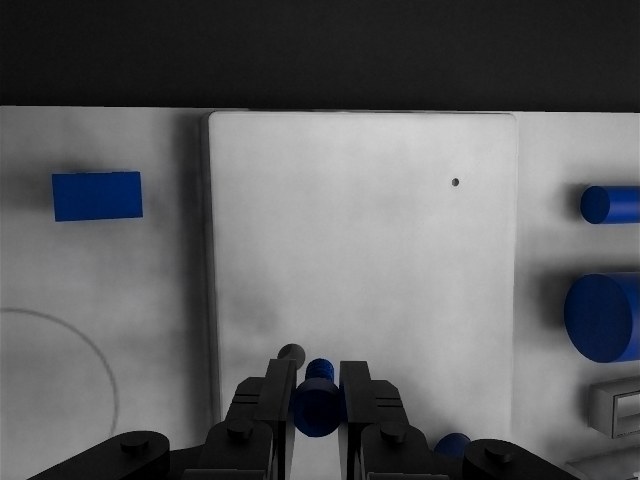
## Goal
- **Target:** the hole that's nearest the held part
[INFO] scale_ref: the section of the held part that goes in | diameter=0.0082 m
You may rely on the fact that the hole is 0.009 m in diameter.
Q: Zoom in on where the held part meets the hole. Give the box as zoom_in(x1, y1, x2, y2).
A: zoom_in(230, 280, 410, 460)
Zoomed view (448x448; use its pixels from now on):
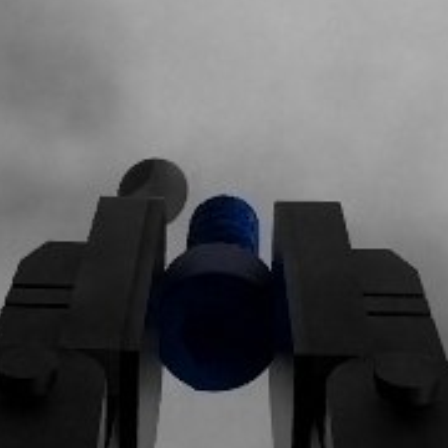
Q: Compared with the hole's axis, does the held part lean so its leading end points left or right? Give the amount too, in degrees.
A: Right, 22 degrees
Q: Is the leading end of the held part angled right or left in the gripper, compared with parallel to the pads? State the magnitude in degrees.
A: Right, 2 degrees
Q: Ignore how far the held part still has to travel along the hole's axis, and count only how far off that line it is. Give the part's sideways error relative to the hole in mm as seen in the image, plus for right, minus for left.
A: +4 mm
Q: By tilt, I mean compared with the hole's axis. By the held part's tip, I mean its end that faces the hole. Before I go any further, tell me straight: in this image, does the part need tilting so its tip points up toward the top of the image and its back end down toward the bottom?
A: No
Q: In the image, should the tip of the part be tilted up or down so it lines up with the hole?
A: down
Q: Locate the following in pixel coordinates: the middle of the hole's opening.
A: (152, 194)
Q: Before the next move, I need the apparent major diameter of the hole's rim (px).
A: 73 px
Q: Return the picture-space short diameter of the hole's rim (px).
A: 65 px
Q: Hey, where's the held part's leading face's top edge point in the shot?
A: (224, 193)
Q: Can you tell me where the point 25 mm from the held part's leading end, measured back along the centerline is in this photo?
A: (216, 320)
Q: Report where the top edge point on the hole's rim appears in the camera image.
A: (152, 158)
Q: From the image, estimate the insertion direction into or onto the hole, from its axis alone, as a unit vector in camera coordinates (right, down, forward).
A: [-0.34, -0.11, 0.93]
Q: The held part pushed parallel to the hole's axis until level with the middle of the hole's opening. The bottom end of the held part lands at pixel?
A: (185, 191)
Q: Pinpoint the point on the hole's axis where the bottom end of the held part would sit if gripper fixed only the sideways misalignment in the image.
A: (189, 230)
